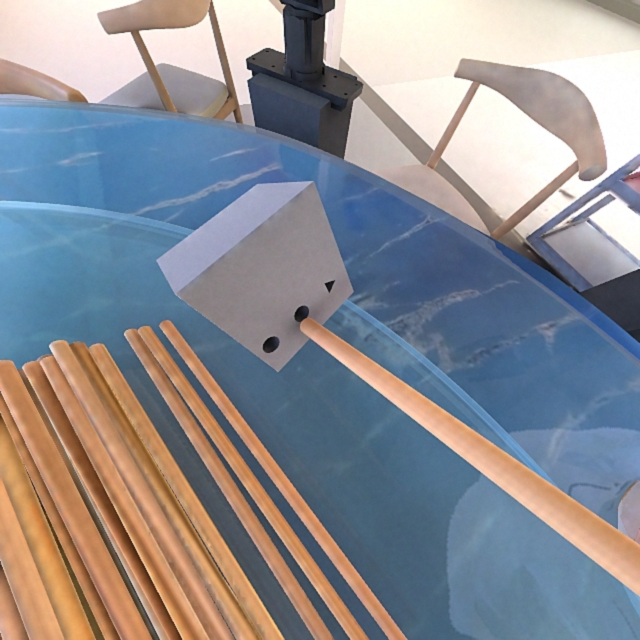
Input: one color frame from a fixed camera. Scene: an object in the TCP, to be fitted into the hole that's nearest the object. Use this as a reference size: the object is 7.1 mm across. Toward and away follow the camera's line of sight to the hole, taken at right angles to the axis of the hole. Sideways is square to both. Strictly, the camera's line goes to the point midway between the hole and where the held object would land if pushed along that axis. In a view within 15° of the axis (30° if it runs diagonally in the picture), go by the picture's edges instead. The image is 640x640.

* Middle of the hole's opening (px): [301, 313]
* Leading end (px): [305, 324]
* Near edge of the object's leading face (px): [301, 321]
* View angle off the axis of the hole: 44.6°
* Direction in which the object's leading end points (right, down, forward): [-0.64, -0.42, 0.64]
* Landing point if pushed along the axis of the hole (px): [302, 321]
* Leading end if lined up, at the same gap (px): [305, 316]
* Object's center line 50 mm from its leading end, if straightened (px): [410, 398]
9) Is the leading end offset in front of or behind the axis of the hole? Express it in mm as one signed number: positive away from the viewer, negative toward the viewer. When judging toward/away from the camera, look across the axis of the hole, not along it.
3.1
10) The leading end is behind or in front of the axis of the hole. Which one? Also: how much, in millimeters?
Behind, 3.1 mm
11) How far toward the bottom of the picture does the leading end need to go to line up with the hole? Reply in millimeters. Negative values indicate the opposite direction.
-2.8
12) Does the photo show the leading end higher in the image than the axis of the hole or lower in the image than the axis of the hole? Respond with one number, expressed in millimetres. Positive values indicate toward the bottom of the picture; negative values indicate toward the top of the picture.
2.8
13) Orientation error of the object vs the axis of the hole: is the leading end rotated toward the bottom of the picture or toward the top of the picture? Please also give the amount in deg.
Up, 0.8°
